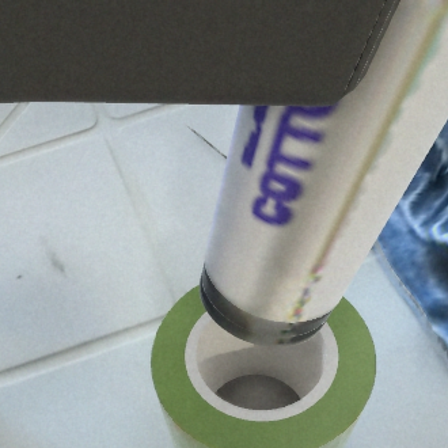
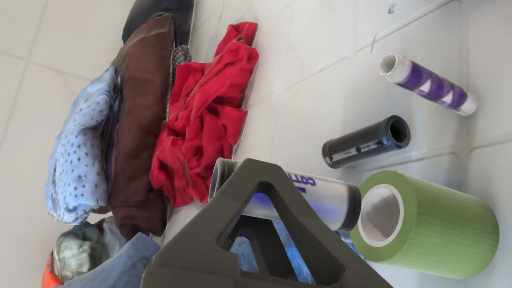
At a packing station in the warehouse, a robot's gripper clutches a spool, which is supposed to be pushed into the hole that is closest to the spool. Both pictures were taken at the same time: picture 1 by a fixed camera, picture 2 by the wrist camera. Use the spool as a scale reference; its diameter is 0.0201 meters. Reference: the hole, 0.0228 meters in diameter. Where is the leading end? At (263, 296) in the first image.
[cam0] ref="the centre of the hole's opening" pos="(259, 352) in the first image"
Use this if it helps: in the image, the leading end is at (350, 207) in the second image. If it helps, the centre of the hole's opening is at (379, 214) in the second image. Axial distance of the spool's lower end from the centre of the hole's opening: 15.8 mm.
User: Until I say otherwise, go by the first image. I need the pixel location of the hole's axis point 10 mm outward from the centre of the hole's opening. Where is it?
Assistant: (262, 319)

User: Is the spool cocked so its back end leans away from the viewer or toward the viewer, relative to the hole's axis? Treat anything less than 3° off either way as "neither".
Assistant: Away

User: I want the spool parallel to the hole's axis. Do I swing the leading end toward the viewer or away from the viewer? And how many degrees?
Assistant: Away, 7°

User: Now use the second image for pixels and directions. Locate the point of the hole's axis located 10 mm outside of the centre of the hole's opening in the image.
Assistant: (361, 210)

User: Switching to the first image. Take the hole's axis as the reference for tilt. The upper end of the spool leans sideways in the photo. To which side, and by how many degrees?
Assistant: Right, 13°

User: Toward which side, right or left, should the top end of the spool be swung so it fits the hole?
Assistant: left

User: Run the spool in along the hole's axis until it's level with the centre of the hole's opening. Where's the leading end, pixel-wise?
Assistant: (259, 351)

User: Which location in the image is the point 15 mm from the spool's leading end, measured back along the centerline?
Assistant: (296, 213)

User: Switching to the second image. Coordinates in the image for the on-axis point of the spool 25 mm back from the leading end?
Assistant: (292, 197)

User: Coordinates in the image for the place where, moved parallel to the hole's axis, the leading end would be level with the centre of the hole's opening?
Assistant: (379, 215)
